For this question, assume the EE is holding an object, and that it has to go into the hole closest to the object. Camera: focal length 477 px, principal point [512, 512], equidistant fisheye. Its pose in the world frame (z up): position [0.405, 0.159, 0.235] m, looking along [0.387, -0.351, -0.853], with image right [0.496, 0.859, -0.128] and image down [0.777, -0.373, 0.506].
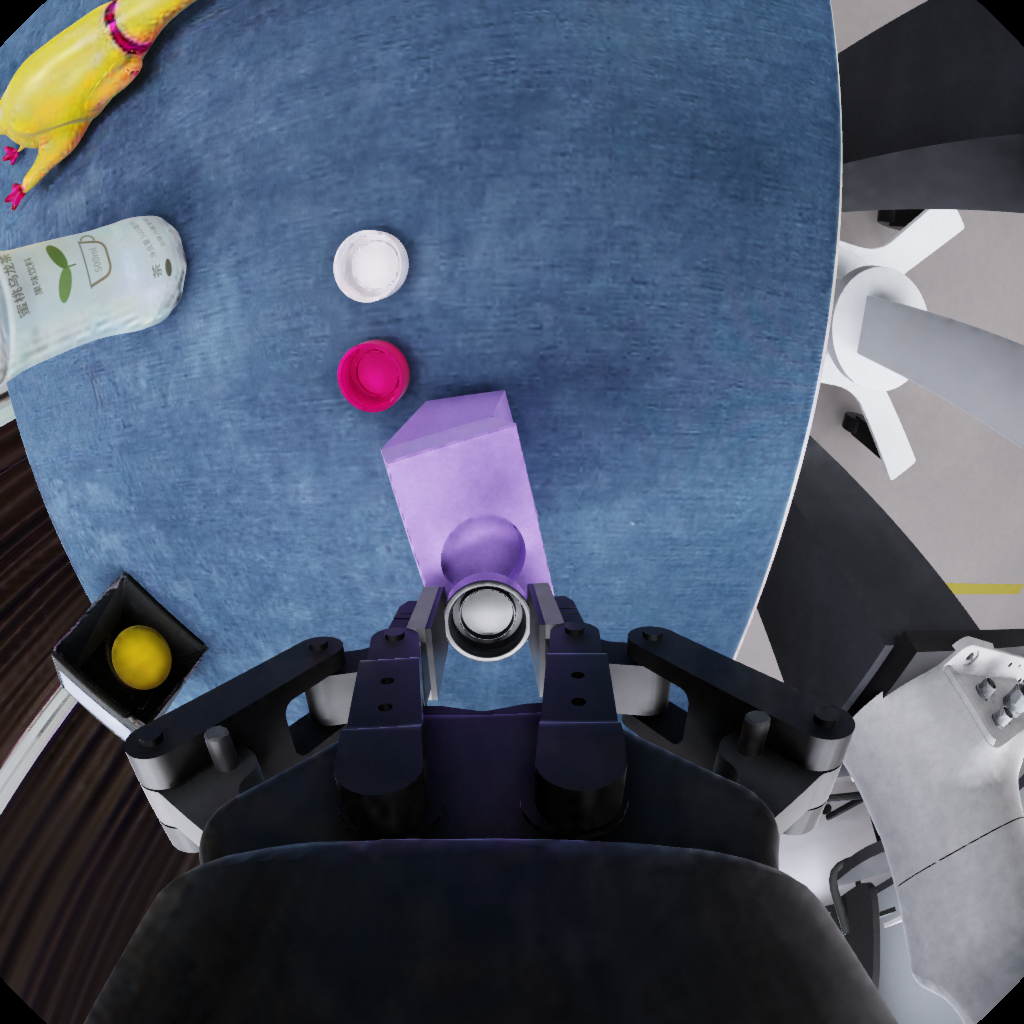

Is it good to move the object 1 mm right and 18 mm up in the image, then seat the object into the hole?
Not yet. Swing the object's tail end 16° right and 5° down in the image, pivoting on its leading end. Then make that move, and push it straight in.

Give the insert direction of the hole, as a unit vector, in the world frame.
[0.00, -0.50, -0.87]

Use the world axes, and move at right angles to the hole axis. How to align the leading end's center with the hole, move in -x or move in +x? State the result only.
-x

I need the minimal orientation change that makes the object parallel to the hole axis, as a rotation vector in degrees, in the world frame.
[-11, 11, -6]

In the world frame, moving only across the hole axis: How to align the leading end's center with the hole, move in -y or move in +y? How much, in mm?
+y, 9 mm

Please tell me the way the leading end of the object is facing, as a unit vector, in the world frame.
[0.21, -0.32, -0.92]

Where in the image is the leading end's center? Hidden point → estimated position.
[487, 610]

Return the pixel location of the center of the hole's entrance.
[484, 557]

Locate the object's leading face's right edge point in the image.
[529, 609]

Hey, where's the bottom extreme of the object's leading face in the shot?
[488, 648]

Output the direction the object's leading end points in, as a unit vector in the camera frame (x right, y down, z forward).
[-0.05, -0.18, 0.98]

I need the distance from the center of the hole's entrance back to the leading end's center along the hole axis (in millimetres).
5 mm

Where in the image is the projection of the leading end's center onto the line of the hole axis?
[488, 562]

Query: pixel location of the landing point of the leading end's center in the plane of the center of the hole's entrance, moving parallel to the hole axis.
[483, 605]

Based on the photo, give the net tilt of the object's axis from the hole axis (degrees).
16°
